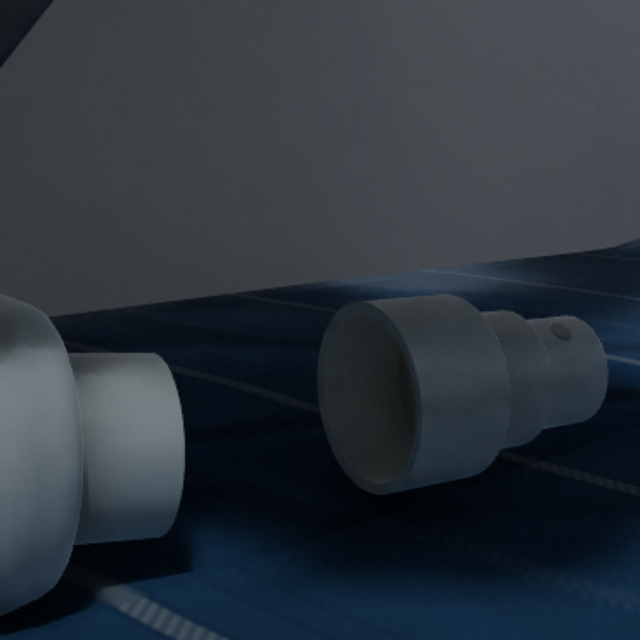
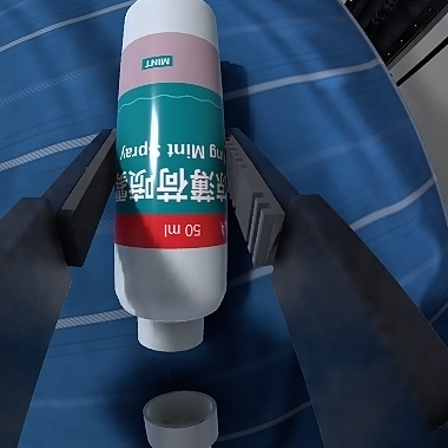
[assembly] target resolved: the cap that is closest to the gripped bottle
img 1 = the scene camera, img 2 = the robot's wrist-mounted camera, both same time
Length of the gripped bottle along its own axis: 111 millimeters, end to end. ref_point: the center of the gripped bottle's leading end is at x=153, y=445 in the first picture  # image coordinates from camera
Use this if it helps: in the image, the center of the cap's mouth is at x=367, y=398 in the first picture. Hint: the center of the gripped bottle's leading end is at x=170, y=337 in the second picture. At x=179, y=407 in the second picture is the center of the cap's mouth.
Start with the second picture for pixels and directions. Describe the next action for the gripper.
Tilt the gripped bottle's back end 6° left and 5° farther from the camera, pivoting on its leading end. Shift the gripped bottle 1.7 mm closer to the camera. Then guide it straight in.
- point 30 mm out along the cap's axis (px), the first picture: x=128, y=432
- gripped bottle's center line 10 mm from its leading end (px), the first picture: x=57, y=449
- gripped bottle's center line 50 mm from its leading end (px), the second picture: x=170, y=182
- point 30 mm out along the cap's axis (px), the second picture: x=170, y=332
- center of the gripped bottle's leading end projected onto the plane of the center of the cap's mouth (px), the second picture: x=178, y=405
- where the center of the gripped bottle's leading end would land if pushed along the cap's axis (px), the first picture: x=368, y=412
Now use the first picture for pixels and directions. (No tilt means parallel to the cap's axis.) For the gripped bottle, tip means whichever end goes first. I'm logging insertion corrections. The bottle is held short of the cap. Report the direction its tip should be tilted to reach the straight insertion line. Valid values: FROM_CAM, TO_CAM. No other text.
FROM_CAM
